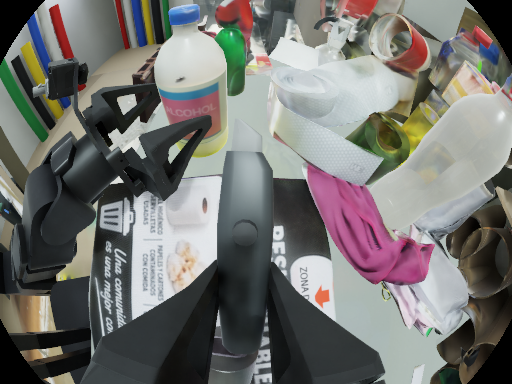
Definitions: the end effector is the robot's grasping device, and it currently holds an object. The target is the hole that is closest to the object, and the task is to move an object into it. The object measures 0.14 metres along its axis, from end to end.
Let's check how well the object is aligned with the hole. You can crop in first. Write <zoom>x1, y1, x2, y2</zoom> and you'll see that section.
<zoom>90, 164, 310, 384</zoom>
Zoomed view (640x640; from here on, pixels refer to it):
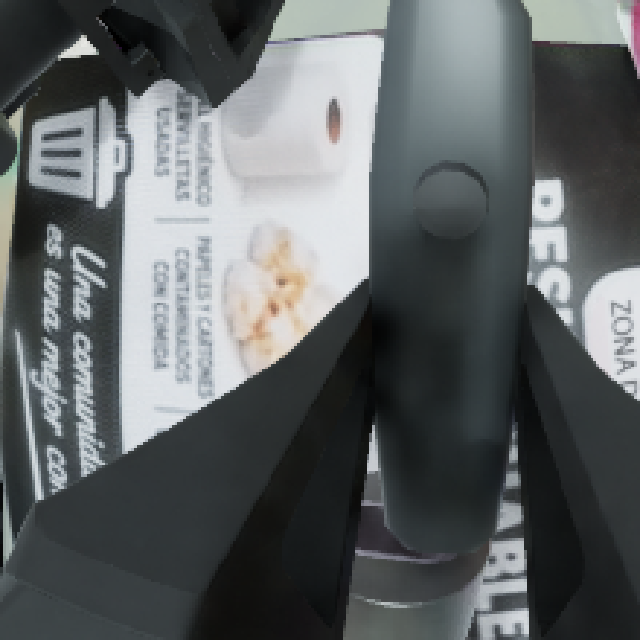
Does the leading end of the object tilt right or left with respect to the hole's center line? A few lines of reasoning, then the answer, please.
Leading end at (441, 538)
50 mm back along its center line: (446, 375)
If it were straight, that would be at (468, 378)
The difference has a component of 21.6 px left
At about 5.35 px/mm, that's 21.6 / 5.35 = 4.0 mm
Its tail end leans asin(4.0 / 50) = 5° that way, so its leading end points right
Answer: right
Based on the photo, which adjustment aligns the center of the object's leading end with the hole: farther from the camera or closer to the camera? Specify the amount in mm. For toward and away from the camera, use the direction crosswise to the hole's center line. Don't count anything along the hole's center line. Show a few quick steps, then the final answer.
Leading end at (441, 538), hole at (396, 531)
Gap along the axis ≈ 7.0 mm
Pushed straight in, it lands at (438, 554)
Its miss has a component of 17.0 px closer to the camera
Scale that way ≈ 2.94 px/mm
Offset = 17.0 / 2.94 = 5.8 mm
Answer: farther, 5.8 mm
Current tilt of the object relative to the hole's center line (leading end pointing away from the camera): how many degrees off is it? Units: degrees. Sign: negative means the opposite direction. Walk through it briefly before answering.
If it were straight, the object would be seen about 39° from end-on
It's seen about 39° from end-on
Its tail end leans 39 - 39 = 0°
Answer: 0
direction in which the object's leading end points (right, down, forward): [-0.05, 0.99, 0.09]
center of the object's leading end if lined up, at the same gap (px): (398, 515)
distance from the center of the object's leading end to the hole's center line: 12.2 mm
